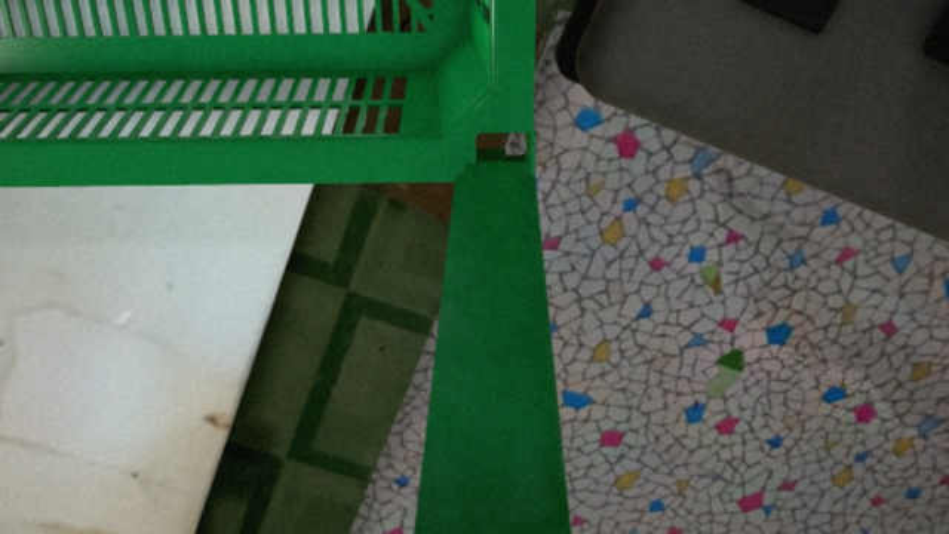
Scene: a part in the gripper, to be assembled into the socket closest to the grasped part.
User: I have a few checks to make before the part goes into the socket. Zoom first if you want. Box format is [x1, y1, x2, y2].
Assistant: [400, 50, 660, 310]
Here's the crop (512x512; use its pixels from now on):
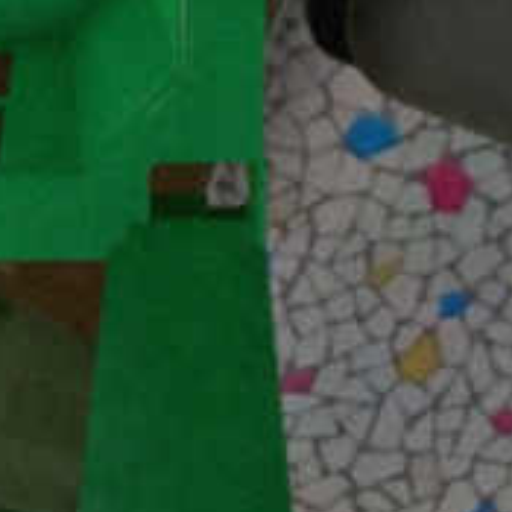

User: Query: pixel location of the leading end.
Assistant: [190, 276]

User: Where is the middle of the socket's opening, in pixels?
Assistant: [202, 214]

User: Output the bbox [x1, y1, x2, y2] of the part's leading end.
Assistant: [127, 218, 251, 333]

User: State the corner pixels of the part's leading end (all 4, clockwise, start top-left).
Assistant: [127, 221], [250, 218], [251, 330], [132, 333]

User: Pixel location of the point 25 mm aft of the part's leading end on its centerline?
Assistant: [190, 359]

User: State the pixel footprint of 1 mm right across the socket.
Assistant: 6.8

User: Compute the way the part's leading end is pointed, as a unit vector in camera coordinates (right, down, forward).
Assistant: [0.02, -0.46, 0.89]

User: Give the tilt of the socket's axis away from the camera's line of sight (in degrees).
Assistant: 20

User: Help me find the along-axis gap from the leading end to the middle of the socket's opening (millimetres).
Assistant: 35

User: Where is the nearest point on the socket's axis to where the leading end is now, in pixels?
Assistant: [209, 308]

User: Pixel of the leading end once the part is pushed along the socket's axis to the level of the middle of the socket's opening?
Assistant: [186, 186]

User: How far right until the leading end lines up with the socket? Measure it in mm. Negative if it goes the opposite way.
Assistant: +2

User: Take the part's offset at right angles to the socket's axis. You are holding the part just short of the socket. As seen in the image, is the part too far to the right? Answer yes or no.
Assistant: No

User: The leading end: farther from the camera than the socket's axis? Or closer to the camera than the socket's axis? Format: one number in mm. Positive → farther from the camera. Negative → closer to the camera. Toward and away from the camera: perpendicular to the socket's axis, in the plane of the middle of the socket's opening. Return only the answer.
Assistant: -5

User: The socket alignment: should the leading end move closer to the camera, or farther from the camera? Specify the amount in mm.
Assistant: 5 mm farther

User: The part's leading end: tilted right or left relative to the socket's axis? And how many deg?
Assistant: 1° right
